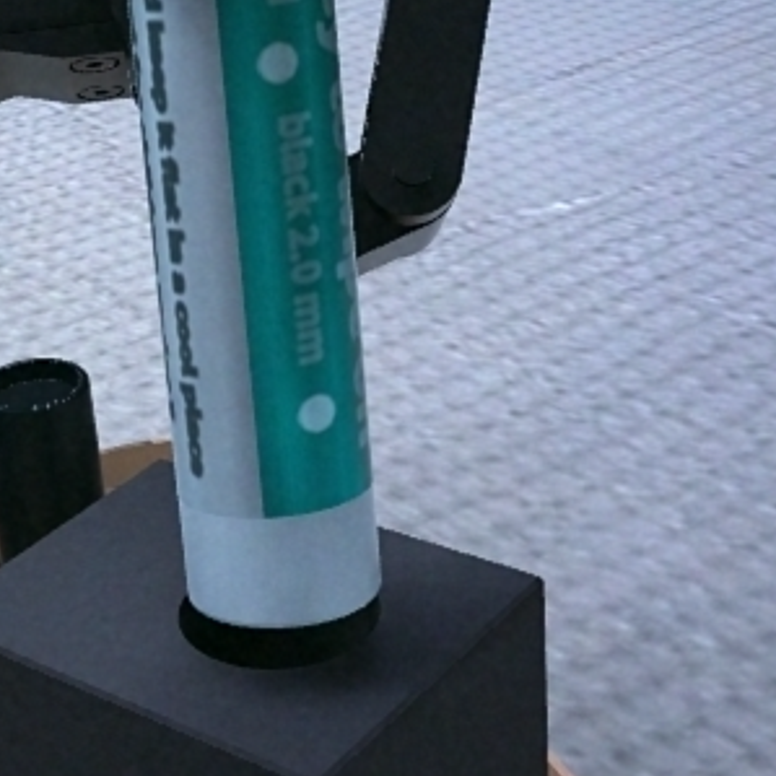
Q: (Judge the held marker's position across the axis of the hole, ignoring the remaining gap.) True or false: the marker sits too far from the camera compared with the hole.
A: False

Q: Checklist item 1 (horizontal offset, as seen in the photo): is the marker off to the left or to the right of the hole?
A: Right

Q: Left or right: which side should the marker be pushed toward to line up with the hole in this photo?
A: left

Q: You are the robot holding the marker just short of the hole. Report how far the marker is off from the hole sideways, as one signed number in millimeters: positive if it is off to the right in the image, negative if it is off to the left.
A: +0.7 mm

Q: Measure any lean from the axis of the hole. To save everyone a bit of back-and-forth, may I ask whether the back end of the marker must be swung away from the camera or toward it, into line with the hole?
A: Toward

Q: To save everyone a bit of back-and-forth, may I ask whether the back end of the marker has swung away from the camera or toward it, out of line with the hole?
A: Away
